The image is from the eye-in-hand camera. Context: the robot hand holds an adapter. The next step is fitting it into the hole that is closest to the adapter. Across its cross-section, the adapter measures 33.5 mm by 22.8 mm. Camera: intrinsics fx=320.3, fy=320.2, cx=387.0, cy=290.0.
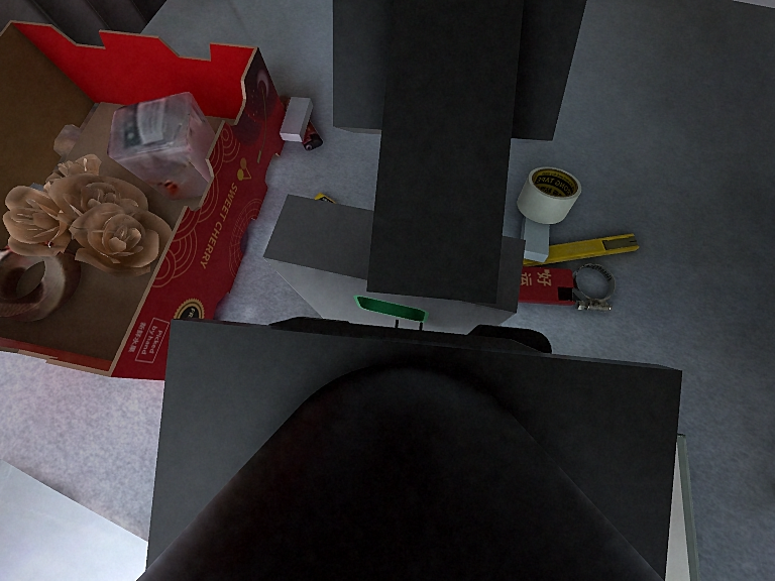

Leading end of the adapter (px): (409, 322)
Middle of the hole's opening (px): (391, 309)
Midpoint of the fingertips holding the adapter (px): (403, 376)
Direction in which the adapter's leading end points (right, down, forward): [0.13, -0.91, 0.40]
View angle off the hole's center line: 76 degrees
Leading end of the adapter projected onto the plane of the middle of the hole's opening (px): (410, 315)
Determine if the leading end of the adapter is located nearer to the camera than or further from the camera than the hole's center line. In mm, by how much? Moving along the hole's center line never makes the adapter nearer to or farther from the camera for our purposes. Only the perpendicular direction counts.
Unclear from this view: somewhere between 2 mm nearer and 8 mm further. I'd look again from closer, or from another side.
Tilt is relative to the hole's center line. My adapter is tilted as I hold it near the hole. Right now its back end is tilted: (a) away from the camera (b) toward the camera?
b
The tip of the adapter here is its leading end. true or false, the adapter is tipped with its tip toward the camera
false
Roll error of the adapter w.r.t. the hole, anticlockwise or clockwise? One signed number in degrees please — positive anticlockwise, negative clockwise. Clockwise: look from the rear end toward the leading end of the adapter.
0
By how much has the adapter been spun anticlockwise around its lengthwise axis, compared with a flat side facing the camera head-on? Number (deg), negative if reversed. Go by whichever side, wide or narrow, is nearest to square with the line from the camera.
0
